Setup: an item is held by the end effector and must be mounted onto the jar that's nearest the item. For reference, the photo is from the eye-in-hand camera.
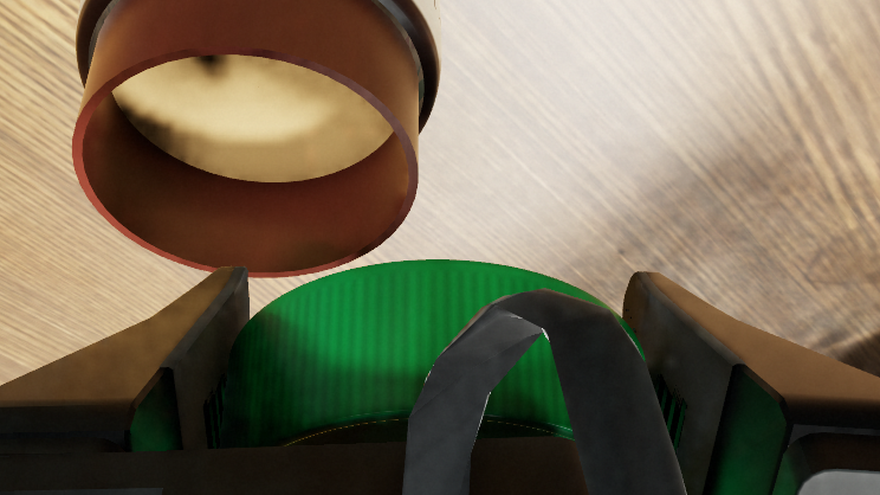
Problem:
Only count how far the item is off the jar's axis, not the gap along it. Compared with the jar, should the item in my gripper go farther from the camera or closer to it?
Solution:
It should go closer to the camera.
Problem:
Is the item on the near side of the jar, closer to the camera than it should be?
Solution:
No
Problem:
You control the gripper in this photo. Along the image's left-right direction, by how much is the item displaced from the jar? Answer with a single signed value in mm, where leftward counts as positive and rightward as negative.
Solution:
-33 mm
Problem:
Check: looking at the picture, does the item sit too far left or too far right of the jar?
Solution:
Too far right
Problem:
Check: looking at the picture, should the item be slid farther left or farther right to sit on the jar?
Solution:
Farther left
